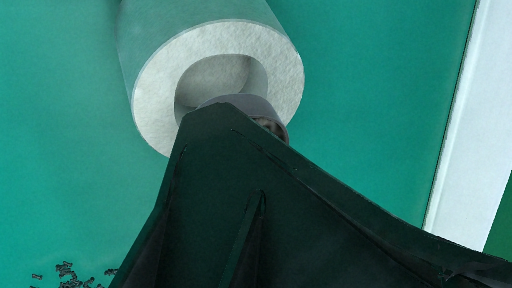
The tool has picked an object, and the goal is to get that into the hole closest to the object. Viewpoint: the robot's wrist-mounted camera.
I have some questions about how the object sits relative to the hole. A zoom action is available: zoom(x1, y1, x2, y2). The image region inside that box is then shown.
zoom(70, 0, 290, 220)
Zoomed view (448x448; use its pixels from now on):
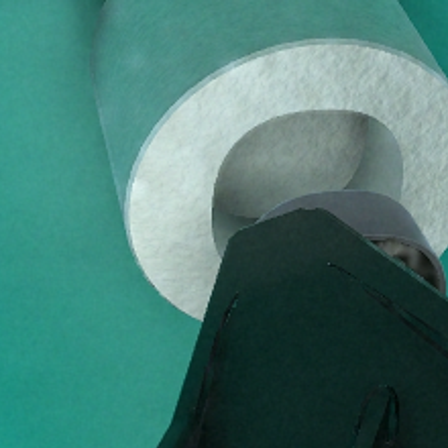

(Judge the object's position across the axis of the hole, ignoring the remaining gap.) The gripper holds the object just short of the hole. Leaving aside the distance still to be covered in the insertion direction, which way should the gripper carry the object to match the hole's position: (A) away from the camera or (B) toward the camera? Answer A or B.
B

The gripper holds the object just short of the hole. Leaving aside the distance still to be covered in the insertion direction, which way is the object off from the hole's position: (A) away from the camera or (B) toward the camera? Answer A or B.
A

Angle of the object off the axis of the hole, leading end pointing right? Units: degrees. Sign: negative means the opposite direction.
+1
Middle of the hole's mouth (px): x=308, y=202
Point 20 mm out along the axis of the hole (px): x=350, y=302
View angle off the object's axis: 43 degrees
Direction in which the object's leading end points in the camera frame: [-0.28, -0.65, 0.71]
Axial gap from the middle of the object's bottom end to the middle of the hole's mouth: 11.6 mm
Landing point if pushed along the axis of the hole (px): x=301, y=216
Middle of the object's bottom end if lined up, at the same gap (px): x=332, y=258
